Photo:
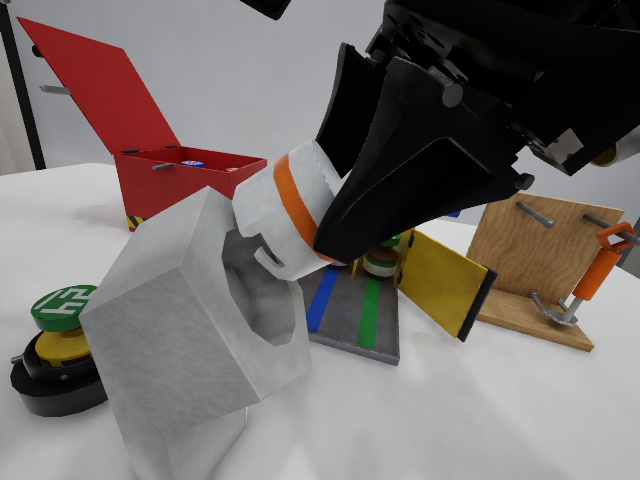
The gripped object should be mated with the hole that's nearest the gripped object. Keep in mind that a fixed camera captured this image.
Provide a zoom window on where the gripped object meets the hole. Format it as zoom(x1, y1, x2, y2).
zoom(50, 50, 400, 400)
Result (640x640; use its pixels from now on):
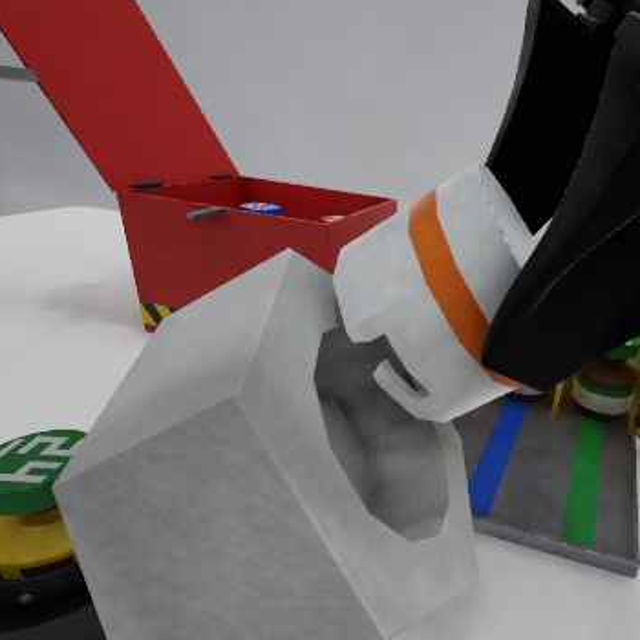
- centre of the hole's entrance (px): (392, 425)
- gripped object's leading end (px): (403, 332)
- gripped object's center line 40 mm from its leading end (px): (509, 273)
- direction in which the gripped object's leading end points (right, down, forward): [-0.86, 0.44, 0.27]
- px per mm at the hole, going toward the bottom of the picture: 3.5

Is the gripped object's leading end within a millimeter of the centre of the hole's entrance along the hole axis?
no
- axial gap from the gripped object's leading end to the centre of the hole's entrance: 8 mm
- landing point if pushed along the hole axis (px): (383, 342)
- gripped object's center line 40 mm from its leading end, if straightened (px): (513, 277)

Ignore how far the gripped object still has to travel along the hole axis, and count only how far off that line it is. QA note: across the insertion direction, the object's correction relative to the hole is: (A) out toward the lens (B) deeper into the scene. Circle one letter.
A

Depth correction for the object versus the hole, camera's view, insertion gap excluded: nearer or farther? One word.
nearer

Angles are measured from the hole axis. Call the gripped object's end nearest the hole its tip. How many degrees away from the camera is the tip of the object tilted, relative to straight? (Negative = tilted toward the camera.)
6°

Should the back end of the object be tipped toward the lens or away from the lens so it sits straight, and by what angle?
Away from the lens, 6°

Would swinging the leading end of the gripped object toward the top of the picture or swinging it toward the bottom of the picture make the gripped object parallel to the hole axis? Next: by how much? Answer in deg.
up, 2 deg

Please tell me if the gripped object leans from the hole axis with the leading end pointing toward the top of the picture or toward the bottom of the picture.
down
